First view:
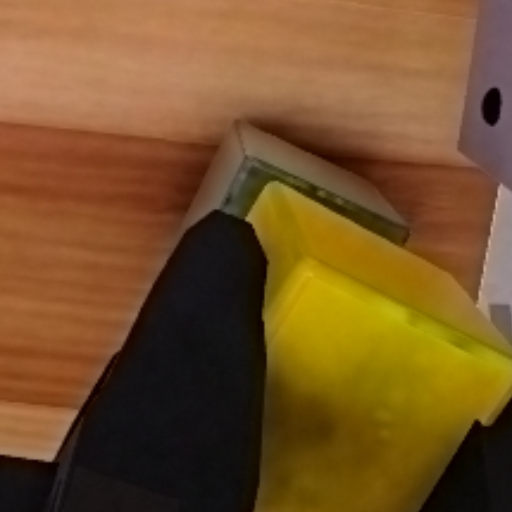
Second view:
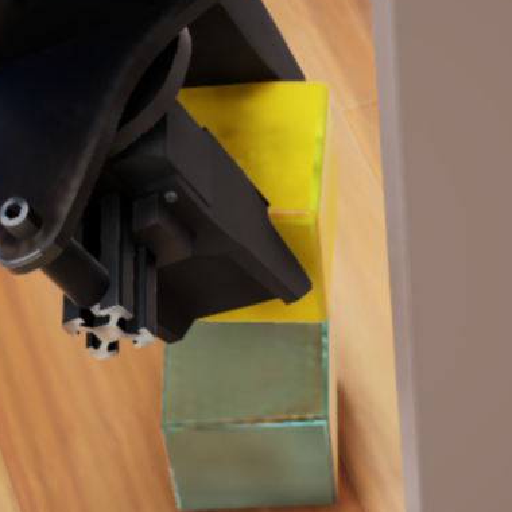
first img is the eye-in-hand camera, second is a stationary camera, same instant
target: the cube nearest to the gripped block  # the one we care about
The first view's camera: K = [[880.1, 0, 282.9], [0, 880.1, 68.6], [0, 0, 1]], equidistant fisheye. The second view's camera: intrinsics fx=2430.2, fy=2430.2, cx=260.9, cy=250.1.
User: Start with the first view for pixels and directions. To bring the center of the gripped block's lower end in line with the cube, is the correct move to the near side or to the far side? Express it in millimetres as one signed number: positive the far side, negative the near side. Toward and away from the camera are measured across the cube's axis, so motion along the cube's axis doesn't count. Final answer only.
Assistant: 3.9
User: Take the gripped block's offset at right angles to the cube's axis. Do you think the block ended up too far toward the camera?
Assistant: Yes
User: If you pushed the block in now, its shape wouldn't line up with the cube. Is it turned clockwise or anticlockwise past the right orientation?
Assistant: It's turned clockwise past it.
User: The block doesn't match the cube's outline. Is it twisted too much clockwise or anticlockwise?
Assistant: clockwise
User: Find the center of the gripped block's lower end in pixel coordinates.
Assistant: (307, 317)
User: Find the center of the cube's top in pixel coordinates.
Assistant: (292, 274)
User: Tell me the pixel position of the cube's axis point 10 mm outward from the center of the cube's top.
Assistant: (301, 299)
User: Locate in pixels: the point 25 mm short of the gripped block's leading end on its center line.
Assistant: (344, 414)
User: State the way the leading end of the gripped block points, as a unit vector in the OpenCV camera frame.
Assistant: [-0.13, -0.15, 0.98]
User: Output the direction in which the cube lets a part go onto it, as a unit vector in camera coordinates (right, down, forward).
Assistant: [-0.13, -0.15, 0.98]
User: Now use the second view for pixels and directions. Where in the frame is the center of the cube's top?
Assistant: (245, 352)
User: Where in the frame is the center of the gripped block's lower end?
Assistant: (248, 255)
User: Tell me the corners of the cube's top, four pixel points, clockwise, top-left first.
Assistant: (164, 286), (328, 279), (330, 421), (158, 428)
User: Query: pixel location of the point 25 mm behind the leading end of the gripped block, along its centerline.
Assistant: (234, 161)
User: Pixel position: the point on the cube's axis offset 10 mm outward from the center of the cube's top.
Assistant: (240, 319)
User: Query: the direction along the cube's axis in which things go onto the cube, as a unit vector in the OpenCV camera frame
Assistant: [0.08, 0.60, 0.79]
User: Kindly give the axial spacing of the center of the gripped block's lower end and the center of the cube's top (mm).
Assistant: 24.1 mm
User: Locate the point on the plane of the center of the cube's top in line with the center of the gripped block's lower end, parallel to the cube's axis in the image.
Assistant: (259, 338)
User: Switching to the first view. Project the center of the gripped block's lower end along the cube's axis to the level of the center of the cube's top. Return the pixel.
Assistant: (283, 254)
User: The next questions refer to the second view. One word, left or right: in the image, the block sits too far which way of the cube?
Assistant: right
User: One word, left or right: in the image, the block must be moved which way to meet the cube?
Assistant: left
